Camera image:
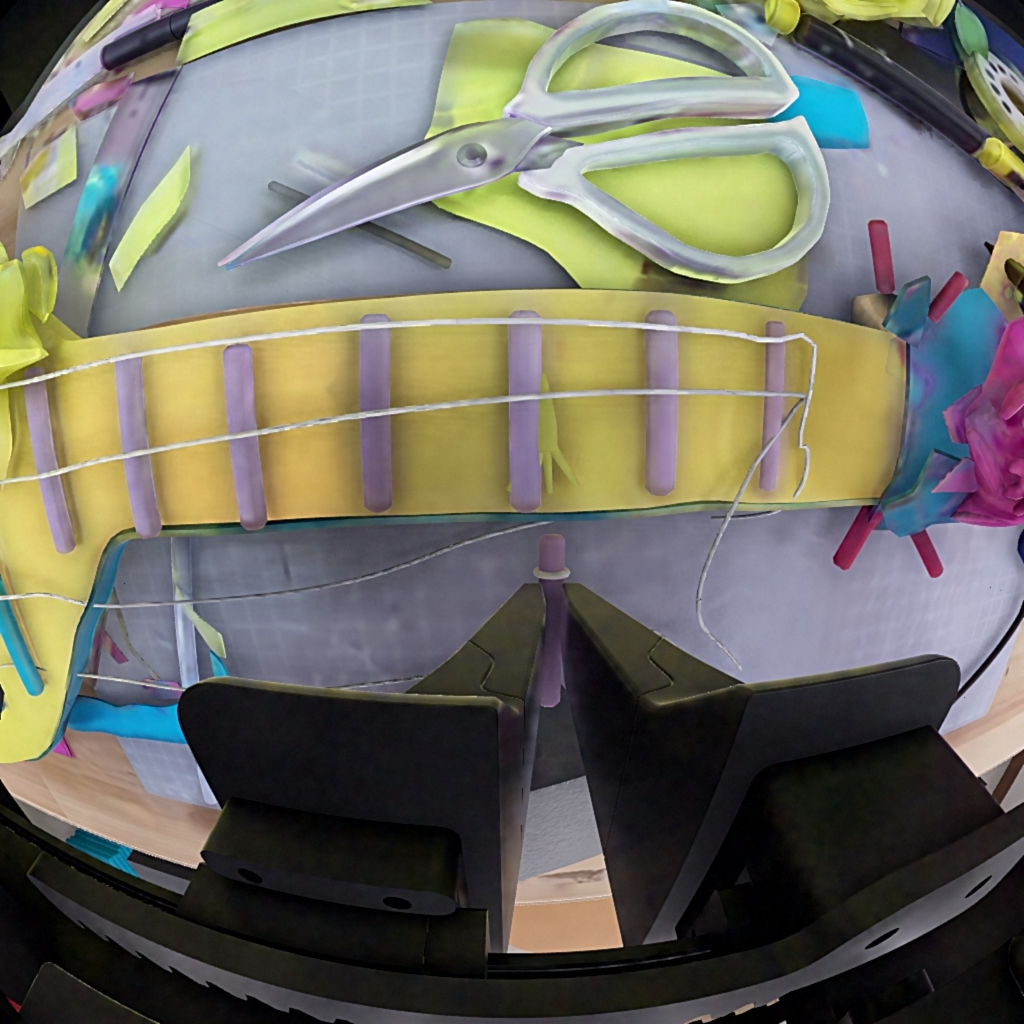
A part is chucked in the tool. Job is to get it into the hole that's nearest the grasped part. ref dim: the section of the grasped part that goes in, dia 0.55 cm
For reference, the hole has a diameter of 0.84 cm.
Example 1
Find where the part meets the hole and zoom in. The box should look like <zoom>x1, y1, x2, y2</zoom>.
<zoom>450, 590, 680, 820</zoom>
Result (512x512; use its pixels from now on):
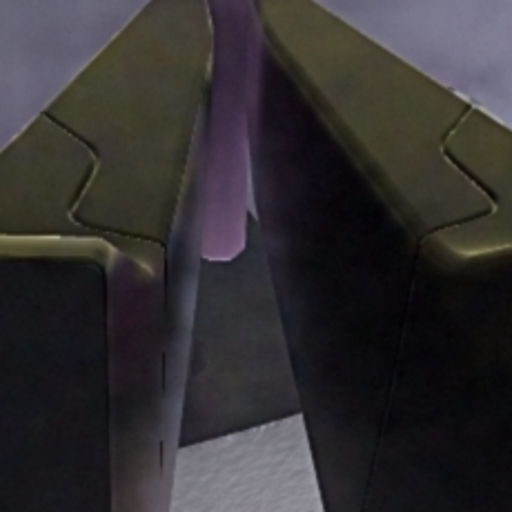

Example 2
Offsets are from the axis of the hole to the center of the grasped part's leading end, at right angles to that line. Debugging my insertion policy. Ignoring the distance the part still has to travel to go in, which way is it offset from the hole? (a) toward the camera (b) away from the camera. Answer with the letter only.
a

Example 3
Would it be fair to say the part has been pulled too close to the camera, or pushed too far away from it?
pulled

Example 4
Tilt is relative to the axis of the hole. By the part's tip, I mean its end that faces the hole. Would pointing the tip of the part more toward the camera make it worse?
Yes

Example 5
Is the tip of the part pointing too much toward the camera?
Yes

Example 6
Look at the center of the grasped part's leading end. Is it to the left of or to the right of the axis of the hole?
right

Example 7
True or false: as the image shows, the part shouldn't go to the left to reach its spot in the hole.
False

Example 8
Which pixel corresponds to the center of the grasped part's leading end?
[218, 251]

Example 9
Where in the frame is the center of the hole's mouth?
[173, 355]

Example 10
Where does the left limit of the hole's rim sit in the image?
[136, 354]

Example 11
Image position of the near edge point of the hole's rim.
[171, 380]

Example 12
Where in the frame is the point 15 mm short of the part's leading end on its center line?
[222, 122]

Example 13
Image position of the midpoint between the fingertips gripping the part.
[215, 35]

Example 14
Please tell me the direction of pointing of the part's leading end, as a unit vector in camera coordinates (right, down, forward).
[0.00, 0.99, 0.13]

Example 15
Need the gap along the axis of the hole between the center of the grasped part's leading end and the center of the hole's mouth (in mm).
17.8

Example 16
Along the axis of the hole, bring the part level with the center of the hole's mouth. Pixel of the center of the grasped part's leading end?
[210, 371]
